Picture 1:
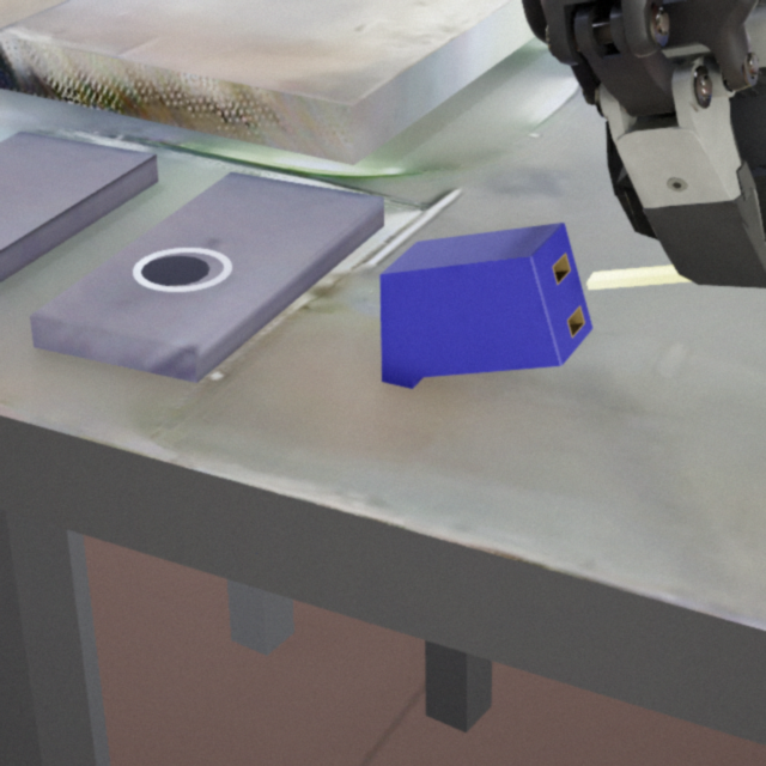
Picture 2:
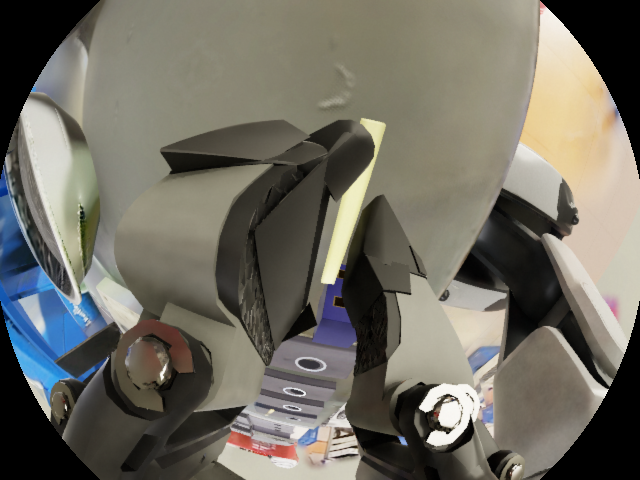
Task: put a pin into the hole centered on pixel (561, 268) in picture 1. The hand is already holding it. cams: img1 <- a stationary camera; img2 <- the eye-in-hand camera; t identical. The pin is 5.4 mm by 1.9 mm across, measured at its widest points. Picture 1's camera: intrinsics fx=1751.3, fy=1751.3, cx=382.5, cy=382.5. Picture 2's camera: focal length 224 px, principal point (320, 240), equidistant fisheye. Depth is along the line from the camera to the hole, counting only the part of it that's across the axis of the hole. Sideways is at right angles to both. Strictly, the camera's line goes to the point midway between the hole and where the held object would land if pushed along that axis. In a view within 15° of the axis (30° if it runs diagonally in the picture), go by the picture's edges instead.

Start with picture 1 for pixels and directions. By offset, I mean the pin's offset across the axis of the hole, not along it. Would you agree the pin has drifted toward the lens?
No

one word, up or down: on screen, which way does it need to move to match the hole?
up

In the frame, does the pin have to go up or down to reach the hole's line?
It has to go up in the frame.
